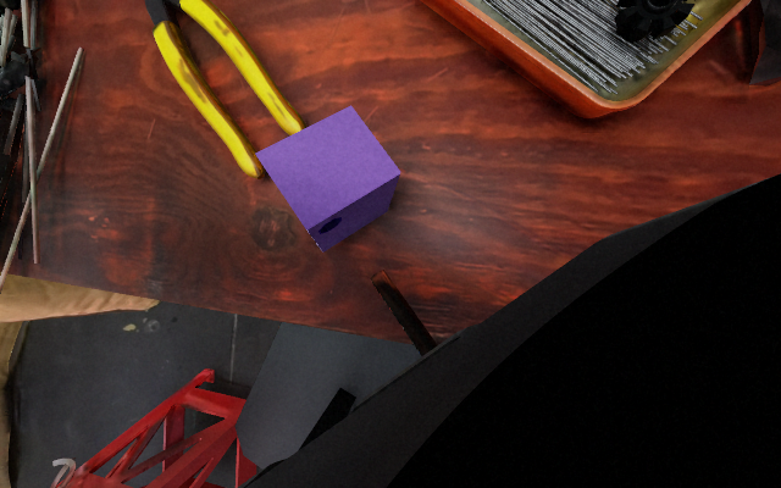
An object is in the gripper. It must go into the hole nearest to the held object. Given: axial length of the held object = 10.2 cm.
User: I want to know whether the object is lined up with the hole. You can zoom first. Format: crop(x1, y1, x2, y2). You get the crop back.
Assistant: crop(310, 190, 470, 350)
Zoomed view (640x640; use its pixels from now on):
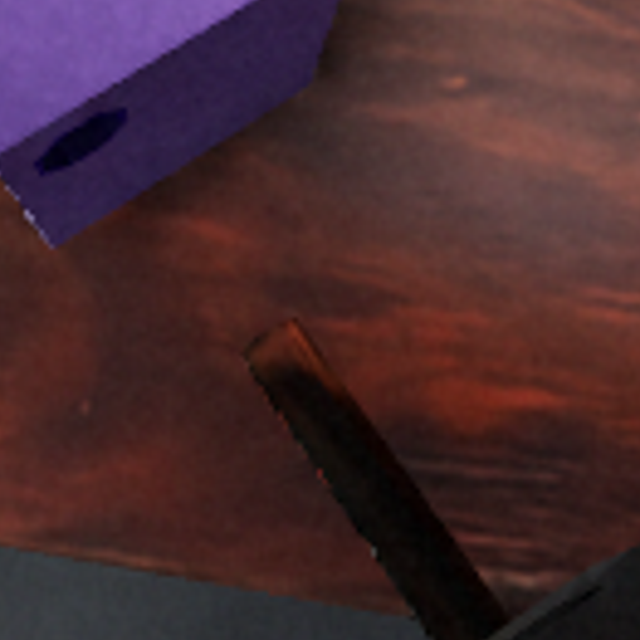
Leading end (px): [269, 339]
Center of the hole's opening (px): [82, 141]
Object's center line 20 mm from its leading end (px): [376, 494]
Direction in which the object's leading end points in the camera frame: [-0.57, -0.75, 0.34]
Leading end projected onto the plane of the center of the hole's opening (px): [127, 135]
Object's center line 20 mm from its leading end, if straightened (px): [376, 493]
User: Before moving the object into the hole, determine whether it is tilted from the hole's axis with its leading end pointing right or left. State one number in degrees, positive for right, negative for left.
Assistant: 0
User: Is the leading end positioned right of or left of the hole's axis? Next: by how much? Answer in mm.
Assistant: 4 mm right
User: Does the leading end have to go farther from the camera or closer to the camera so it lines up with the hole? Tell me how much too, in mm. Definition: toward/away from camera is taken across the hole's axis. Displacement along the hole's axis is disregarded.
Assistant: 7 mm closer
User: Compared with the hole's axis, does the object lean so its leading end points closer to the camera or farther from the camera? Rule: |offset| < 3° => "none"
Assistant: Farther
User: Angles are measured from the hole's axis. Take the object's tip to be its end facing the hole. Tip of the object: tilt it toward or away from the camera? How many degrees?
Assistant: Toward, 14°
